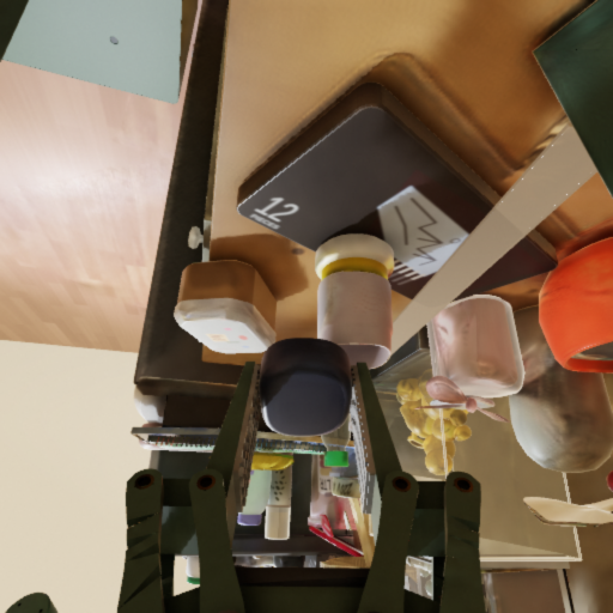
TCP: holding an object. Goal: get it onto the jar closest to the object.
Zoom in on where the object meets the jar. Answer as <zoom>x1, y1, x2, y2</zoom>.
<zoom>150, 220, 440, 510</zoom>
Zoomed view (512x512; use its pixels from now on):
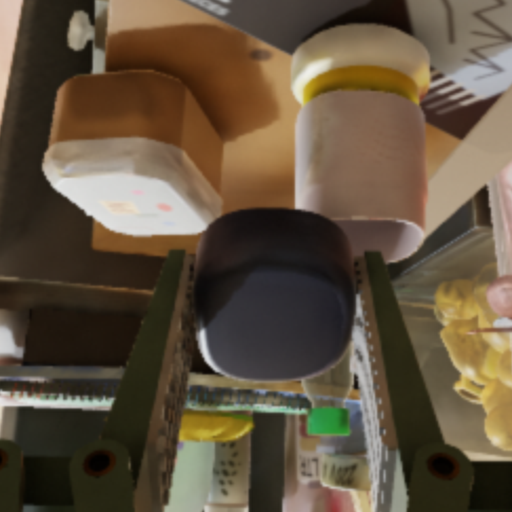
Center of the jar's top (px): (360, 244)
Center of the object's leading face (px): (275, 278)
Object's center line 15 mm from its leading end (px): (275, 322)
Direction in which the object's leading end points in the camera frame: [-0.01, -0.68, 0.73]
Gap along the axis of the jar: 17.7 mm
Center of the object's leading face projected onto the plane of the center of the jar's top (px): (276, 219)
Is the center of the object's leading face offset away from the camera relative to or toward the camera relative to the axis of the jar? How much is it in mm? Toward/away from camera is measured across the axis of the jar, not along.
Unclear from this view: somewhere between 27.0 mm toward and 16.0 mm toward. A closer look or another angle would help.
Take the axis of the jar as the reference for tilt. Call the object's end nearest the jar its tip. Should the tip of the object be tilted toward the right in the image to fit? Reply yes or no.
yes
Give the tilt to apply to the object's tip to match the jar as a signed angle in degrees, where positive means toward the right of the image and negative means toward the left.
+3°
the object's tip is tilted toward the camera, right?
no
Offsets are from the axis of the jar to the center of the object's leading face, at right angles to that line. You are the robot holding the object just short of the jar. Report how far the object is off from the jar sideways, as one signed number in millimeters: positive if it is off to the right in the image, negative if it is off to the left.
-26.1 mm
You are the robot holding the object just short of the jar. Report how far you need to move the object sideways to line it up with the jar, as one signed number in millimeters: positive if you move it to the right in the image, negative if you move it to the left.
+26.1 mm
